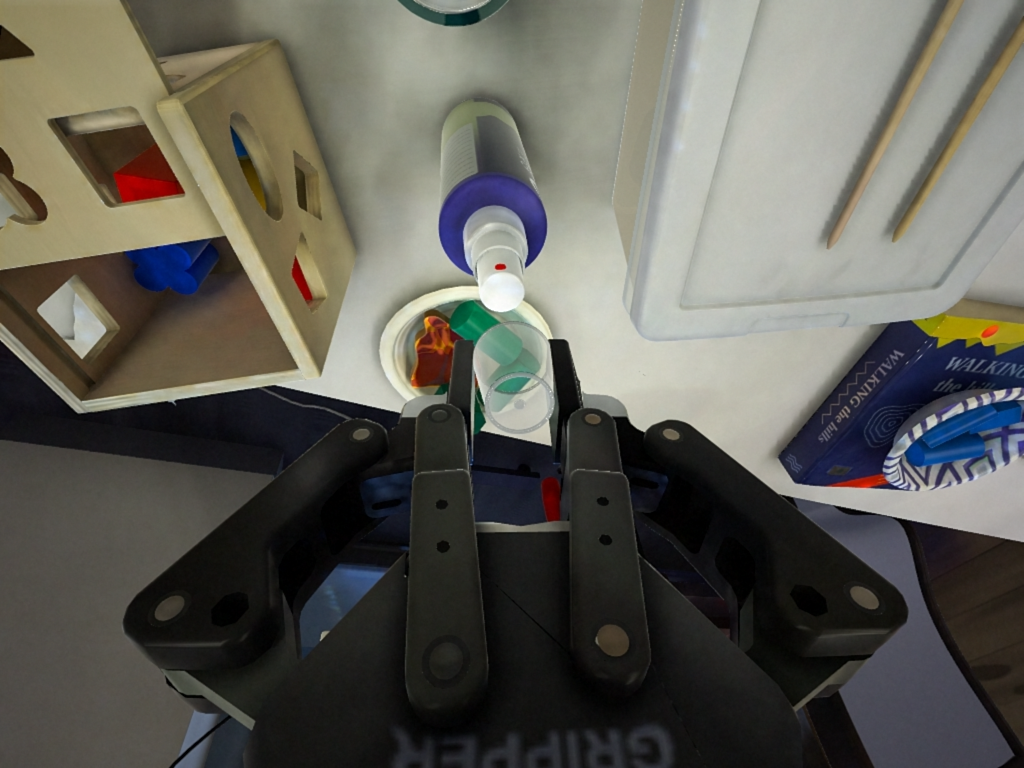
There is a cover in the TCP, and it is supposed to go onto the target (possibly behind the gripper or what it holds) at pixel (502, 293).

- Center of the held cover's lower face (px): (512,358)
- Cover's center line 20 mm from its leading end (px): (516,386)
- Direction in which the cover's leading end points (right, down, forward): [-0.06, -0.44, 0.89]
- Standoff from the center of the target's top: 39 mm
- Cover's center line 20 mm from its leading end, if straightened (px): (518,401)
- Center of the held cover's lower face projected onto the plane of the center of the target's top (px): (503,294)
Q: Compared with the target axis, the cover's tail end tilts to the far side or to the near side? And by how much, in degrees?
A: 17° to the near side
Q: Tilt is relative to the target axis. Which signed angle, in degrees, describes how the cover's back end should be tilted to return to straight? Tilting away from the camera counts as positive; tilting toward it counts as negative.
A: +17°
